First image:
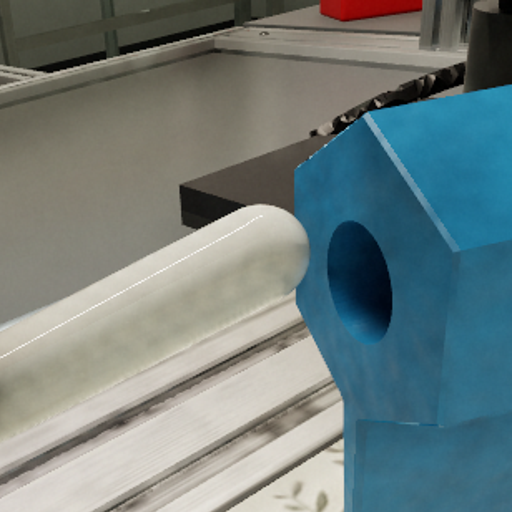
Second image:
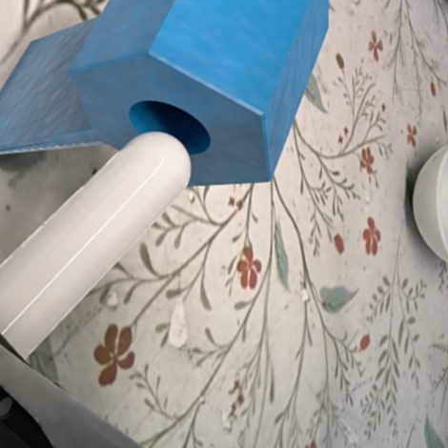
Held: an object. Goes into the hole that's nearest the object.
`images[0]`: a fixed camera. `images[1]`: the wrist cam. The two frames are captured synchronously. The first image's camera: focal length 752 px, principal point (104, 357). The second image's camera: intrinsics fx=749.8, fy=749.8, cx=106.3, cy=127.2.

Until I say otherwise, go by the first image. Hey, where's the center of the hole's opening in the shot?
(357, 283)

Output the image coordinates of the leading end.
(305, 230)

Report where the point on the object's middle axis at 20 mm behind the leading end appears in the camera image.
(170, 300)

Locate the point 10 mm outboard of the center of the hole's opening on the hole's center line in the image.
(288, 298)

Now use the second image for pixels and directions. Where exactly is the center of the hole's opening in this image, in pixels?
(169, 128)

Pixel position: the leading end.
(179, 143)

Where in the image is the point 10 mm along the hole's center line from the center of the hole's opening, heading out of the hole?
(149, 170)

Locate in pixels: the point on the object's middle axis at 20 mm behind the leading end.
(102, 220)

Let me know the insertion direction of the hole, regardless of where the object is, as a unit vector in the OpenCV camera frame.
[0.41, -0.79, 0.46]

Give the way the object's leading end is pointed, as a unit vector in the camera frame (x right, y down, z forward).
[0.70, -0.68, 0.22]

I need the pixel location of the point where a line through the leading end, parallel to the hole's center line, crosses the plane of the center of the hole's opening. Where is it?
(191, 115)

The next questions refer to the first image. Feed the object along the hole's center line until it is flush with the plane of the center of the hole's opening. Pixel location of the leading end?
(349, 221)

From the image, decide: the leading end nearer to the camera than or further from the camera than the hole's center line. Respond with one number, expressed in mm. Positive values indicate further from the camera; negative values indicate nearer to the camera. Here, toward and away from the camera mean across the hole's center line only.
-1

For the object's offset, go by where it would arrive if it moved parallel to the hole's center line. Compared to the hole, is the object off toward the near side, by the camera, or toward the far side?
Toward the near side, 1 mm.

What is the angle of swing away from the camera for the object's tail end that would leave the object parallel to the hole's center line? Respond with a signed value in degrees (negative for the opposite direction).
-17

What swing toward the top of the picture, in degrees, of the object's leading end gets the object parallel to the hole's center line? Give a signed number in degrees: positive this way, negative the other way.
-15

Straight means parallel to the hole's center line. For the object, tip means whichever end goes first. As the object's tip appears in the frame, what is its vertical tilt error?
Tip tilted up

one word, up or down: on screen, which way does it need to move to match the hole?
down
